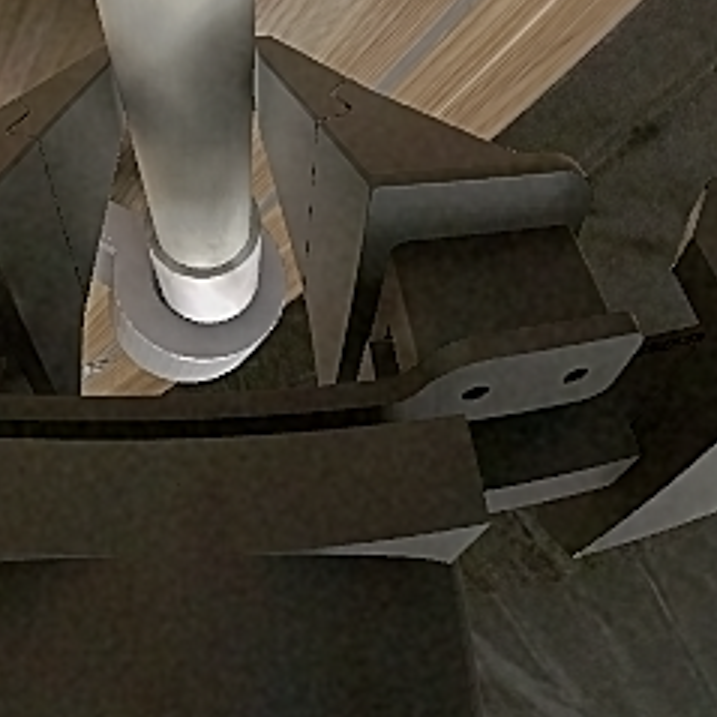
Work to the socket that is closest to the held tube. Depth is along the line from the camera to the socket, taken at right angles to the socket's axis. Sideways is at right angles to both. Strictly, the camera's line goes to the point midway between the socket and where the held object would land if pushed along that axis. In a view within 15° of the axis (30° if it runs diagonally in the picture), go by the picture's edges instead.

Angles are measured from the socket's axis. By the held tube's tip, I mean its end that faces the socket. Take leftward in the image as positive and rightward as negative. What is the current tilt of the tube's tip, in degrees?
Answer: -11°
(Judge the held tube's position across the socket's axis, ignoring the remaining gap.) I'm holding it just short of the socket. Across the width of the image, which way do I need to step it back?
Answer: To the left.
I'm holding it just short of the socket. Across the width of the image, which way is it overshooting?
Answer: To the right.
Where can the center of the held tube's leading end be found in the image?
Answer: (208, 275)
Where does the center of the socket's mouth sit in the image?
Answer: (201, 274)
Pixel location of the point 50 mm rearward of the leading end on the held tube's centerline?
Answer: (201, 214)
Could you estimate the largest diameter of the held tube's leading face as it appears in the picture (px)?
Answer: 98 px
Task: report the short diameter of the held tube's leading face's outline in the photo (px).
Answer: 91 px
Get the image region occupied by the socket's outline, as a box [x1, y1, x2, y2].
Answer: [151, 228, 249, 322]
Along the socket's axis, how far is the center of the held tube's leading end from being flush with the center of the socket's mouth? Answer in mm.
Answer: Can't tell exactly at this size: probably 1 to 26 mm. A closer look would help.
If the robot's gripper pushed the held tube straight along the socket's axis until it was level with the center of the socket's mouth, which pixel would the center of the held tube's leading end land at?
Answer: (207, 279)
